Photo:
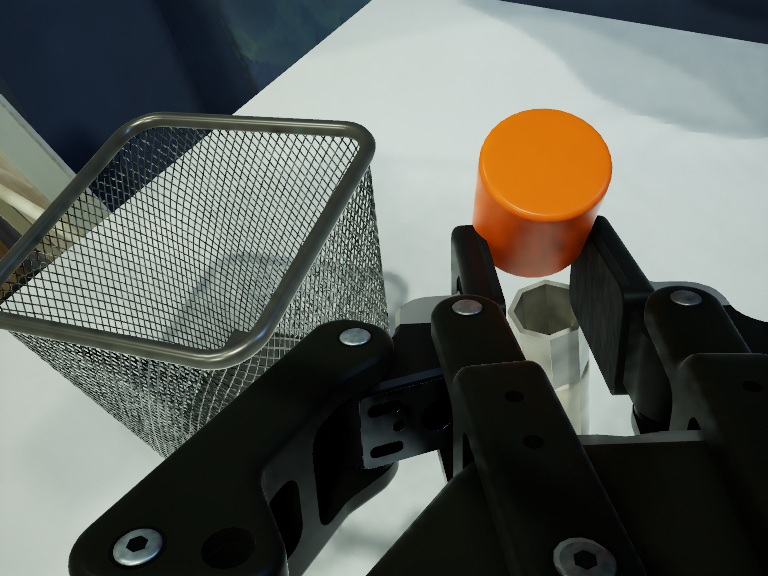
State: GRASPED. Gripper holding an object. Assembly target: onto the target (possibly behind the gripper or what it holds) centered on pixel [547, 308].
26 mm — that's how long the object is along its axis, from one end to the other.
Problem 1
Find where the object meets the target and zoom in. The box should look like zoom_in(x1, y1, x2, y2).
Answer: zoom_in(320, 0, 740, 420)
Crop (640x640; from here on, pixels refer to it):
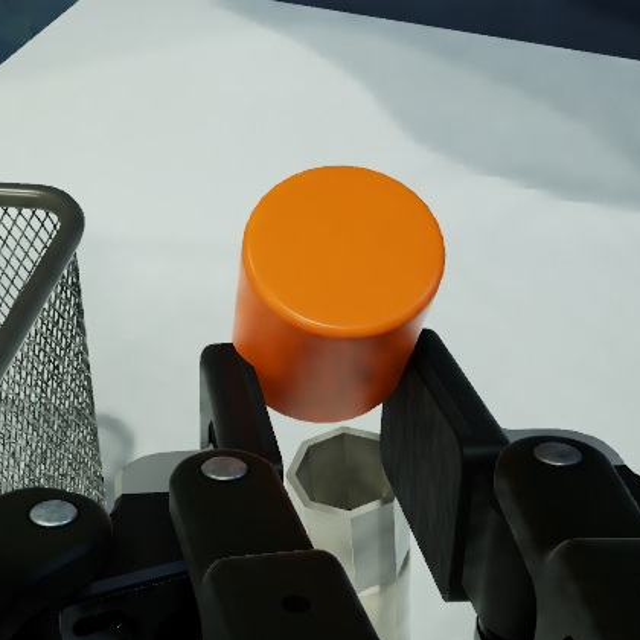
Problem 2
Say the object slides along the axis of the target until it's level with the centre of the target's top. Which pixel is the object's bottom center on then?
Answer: (332, 484)
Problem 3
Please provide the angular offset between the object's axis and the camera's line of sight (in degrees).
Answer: 28 degrees
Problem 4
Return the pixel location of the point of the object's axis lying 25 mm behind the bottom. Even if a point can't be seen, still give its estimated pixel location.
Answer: (342, 251)
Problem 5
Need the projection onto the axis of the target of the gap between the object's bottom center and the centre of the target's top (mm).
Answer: 31 mm
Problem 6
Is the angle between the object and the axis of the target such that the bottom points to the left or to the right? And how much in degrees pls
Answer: left, 10 degrees
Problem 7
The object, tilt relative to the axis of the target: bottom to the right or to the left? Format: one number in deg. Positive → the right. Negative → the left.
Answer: -10
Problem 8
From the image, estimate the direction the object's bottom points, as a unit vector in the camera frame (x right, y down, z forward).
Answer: [0.05, 0.39, 0.92]
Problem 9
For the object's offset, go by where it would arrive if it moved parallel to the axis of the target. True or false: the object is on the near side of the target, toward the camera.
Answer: True
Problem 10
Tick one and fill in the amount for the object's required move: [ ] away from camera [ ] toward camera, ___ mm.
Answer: Away from camera, 3 mm
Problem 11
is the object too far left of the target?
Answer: yes
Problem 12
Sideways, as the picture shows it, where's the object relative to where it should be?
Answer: Too far left
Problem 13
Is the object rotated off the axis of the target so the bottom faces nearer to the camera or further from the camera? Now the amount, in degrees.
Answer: further, 19 degrees
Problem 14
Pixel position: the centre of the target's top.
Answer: (346, 470)
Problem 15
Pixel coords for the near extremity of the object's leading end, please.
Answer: (320, 426)
